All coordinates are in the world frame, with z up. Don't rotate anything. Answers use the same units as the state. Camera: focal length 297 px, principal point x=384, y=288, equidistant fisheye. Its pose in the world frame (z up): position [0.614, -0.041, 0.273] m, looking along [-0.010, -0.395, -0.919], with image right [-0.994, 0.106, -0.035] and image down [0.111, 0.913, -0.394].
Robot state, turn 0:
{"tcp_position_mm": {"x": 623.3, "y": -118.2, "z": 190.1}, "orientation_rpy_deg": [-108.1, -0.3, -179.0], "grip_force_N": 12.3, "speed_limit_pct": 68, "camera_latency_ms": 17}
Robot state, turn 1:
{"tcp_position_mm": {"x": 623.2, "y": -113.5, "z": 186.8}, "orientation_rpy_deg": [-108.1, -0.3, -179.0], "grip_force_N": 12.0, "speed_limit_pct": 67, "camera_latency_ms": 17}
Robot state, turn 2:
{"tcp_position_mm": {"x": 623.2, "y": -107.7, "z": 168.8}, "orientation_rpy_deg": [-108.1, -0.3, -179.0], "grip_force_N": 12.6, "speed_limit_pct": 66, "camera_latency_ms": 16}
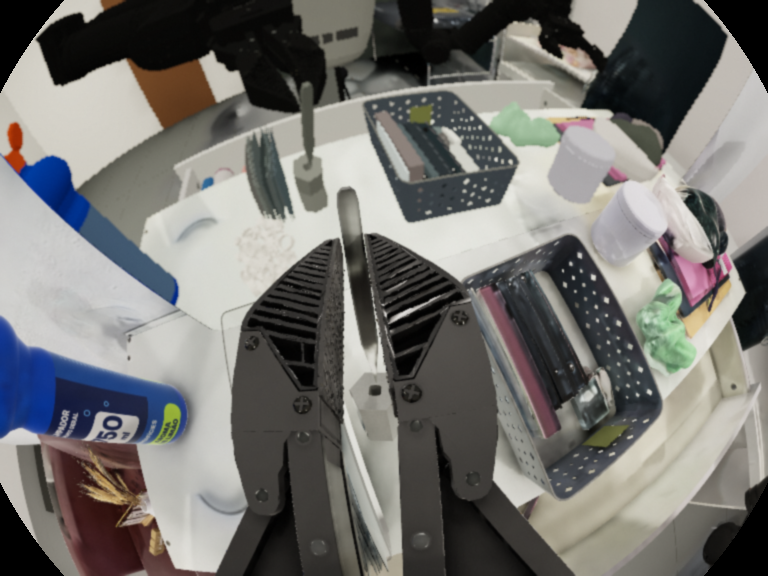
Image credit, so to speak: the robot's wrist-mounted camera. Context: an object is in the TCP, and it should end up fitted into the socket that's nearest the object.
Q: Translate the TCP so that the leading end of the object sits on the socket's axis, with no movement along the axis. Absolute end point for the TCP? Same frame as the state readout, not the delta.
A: {"x": 625.2, "y": -105.4, "z": 170.1}
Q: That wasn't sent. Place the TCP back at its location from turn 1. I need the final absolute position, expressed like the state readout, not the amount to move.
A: {"x": 623.2, "y": -113.5, "z": 186.8}
